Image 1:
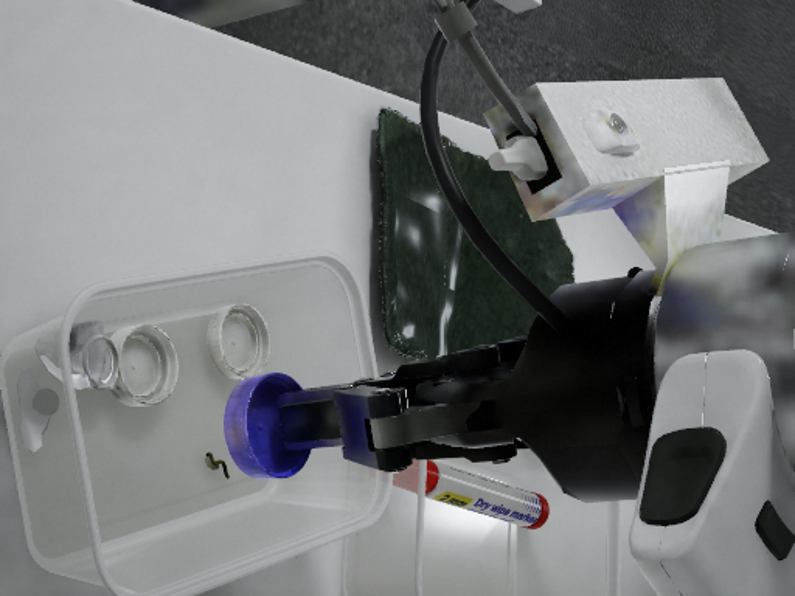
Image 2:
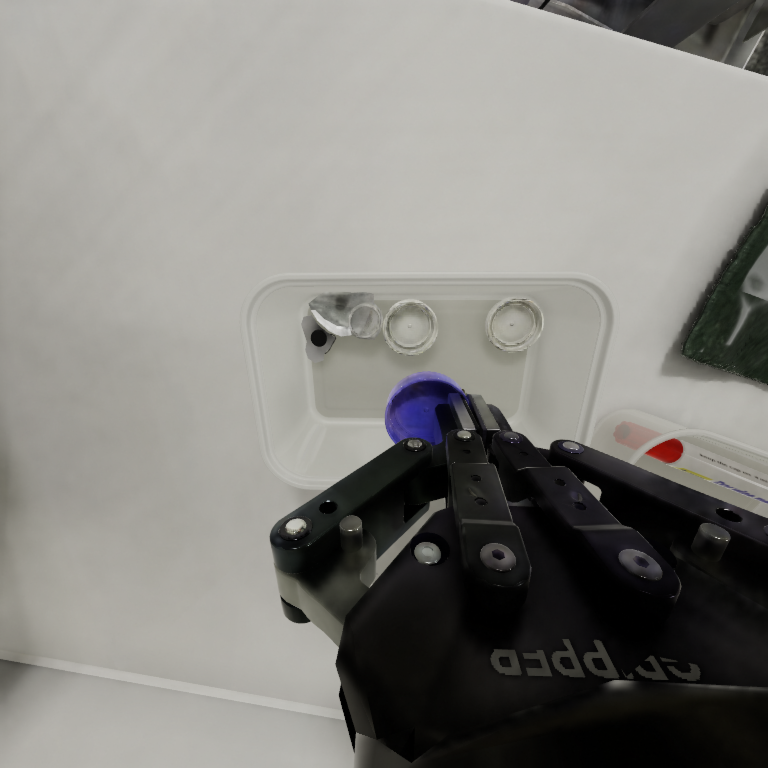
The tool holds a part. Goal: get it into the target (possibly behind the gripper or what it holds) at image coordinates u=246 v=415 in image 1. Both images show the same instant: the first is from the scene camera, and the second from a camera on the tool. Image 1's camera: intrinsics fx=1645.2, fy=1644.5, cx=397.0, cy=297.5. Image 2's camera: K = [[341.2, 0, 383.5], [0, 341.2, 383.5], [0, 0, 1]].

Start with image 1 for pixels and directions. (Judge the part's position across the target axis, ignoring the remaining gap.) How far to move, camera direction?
2 mm toward the camera.
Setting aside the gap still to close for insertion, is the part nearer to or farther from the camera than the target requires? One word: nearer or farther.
farther
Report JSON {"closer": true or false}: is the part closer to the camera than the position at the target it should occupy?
{"closer": false}
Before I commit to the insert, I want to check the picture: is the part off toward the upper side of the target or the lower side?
It's off toward the lower side in the picture.
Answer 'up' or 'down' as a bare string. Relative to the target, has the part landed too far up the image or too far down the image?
down
